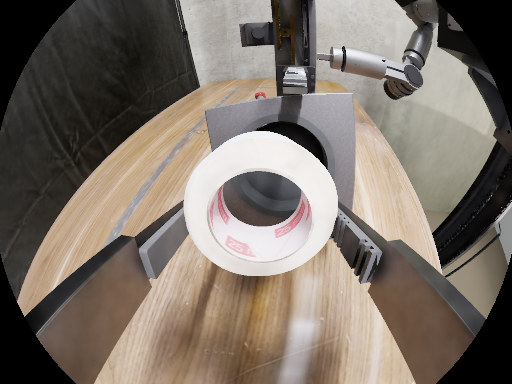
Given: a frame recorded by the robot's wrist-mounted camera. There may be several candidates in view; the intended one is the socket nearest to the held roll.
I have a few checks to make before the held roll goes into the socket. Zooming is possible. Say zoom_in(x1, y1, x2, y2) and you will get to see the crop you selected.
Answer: zoom_in(180, 100, 380, 300)
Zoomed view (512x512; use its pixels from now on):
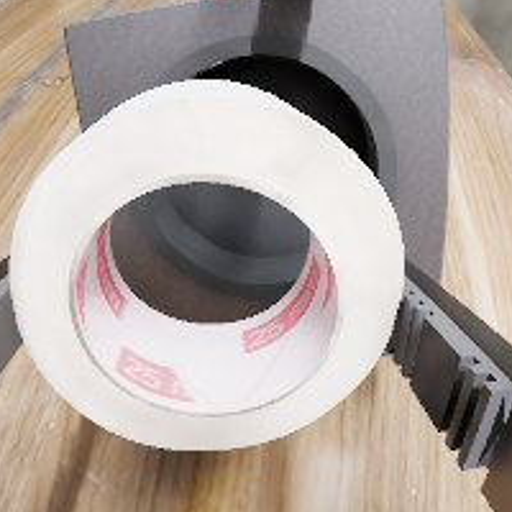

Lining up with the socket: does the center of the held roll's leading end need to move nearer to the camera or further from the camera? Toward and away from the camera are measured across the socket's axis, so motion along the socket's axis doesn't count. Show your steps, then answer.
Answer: Leading end at (203, 237), socket at (257, 177)
Gap along the axis ≈ 33.9 mm
Pushed straight in, it lands at (225, 189)
Its miss has a component of 22.3 px further from the camera
Scale that way ≈ 3.39 px/mm
Offset = 22.3 / 3.39 = 6.6 mm
So: nearer

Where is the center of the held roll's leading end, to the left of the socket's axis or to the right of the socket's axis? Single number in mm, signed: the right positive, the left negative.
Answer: -7.2

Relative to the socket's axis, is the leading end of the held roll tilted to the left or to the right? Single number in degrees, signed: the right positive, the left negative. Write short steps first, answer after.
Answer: Leading end at (203, 237)
30 mm back along its center line: (201, 314)
If it were straight, that would be at (168, 313)
The difference has a component of 30.9 px to the right
At about 6.31 px/mm, that's 30.9 / 6.31 = 4.9 mm
Its rear end leans asin(4.9 / 30) = 9° that way, so its leading end points to the left
So: -9
